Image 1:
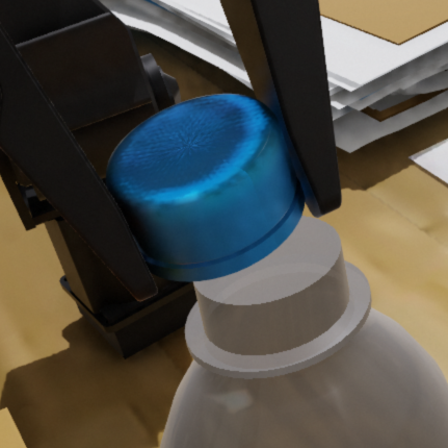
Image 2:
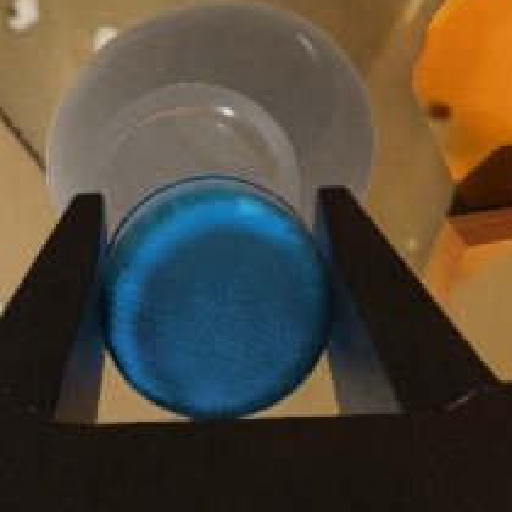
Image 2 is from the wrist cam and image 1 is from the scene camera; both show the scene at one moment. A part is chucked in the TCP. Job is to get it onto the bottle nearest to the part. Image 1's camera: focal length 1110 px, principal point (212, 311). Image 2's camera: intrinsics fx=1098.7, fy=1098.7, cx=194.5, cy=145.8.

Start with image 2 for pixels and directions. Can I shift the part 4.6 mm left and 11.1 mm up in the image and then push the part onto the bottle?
No. Tilt the part's tail end 5° left and 6° down in the image, pivoting on its leading end. Then make that move, and guide it straight on.
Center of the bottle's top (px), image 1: (265, 257)
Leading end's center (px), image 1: (217, 218)
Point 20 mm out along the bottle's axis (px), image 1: (237, 156)
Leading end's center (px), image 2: (212, 283)
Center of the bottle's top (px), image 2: (182, 201)
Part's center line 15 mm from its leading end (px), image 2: (218, 306)
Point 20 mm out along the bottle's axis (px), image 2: (172, 236)
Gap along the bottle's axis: 4.1 mm
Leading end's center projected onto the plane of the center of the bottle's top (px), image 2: (213, 275)
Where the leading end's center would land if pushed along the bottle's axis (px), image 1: (223, 237)
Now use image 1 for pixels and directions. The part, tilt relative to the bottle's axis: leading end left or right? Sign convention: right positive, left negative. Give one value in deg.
+4
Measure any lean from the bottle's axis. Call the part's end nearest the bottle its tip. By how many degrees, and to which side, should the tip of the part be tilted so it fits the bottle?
4° to the left
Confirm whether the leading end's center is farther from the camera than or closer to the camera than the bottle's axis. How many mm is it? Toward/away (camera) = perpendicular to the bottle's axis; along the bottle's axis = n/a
Farther, 10.3 mm
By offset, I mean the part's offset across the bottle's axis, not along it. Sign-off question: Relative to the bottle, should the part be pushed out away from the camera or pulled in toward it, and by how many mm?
In toward the camera, 10.3 mm
